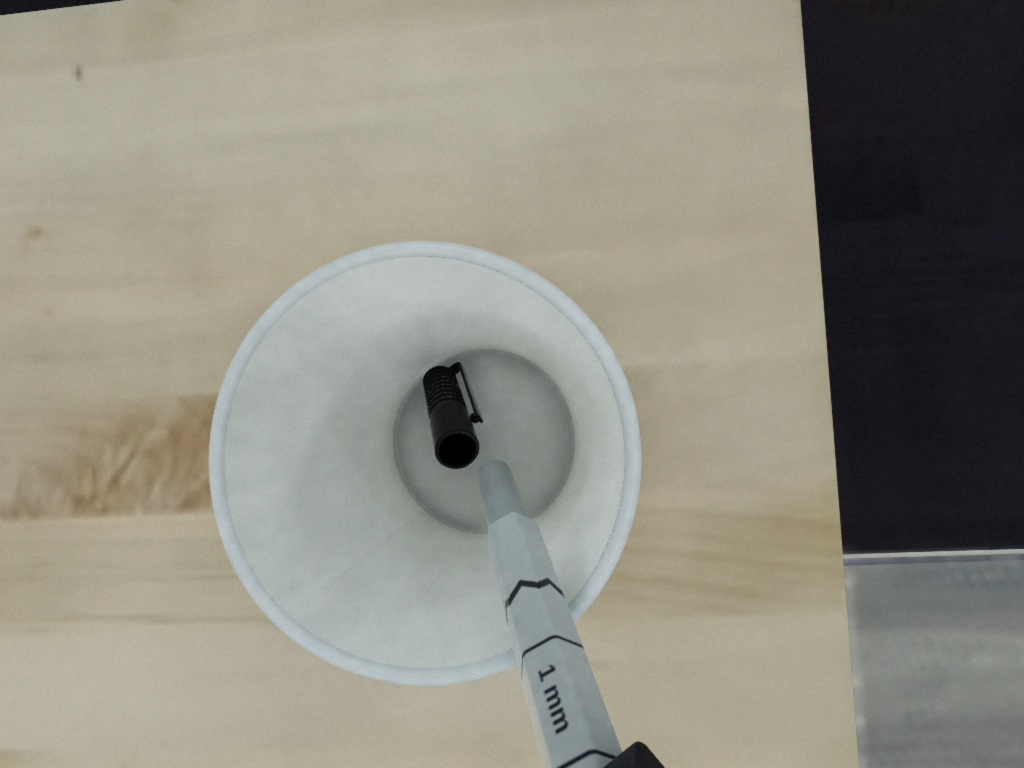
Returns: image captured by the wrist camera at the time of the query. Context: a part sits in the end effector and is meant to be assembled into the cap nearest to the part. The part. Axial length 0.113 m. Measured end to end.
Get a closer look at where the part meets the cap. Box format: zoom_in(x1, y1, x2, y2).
zoom_in(360, 380, 570, 590)
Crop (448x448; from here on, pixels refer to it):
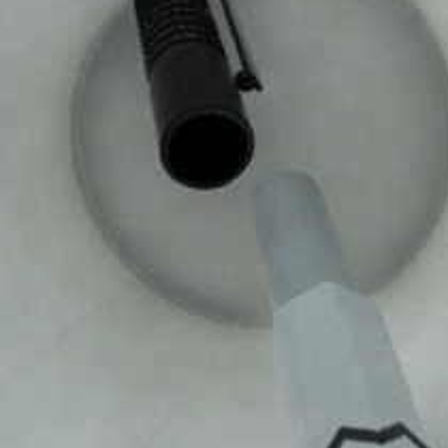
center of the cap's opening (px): (208,149)
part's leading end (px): (286,204)
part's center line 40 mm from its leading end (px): (350,411)
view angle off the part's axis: 29°
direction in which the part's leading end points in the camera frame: [-0.17, -0.35, 0.92]
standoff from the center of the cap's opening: 20.8 mm
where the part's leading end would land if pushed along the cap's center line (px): (257,118)
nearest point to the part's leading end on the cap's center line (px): (231,239)
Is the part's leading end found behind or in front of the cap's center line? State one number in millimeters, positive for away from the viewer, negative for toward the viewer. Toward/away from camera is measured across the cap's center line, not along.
-2.4
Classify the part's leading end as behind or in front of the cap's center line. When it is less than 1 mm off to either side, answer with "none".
in front
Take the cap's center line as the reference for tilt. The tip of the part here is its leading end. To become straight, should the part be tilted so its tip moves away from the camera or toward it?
It should be tilted so its tip moves toward the camera.
